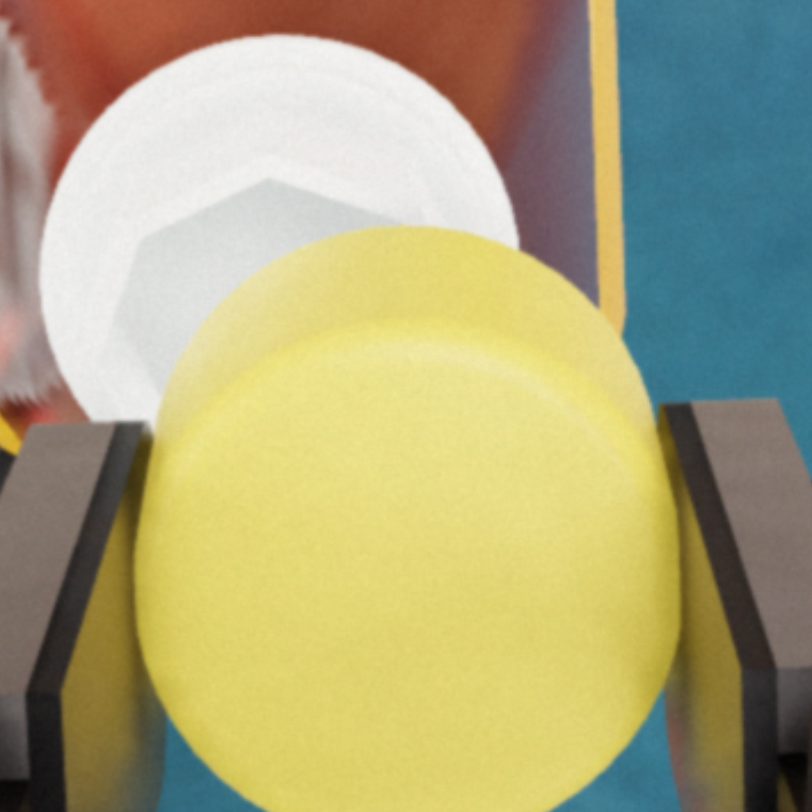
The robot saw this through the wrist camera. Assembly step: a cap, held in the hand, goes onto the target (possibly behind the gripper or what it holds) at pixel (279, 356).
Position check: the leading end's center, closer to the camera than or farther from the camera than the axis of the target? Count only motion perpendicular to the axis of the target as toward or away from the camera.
Farther

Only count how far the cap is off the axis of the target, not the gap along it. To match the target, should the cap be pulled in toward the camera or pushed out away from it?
Pulled in

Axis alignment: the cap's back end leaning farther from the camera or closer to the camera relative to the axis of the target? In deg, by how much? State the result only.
2° farther

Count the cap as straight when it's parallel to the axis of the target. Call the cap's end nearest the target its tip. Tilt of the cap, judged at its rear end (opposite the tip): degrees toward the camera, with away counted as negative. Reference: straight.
-2°

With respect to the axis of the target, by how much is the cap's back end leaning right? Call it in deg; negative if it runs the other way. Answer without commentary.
-1

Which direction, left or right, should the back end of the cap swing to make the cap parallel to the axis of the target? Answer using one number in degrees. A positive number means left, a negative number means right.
-1
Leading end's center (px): (404, 469)
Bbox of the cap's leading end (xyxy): [151, 225, 656, 708]
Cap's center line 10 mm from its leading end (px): (407, 539)
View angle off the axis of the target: 19°
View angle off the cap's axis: 23°
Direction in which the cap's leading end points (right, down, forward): [-0.02, -0.13, 0.99]
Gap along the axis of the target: 3.4 mm
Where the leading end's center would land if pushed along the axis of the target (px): (402, 449)
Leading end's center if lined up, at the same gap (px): (279, 374)
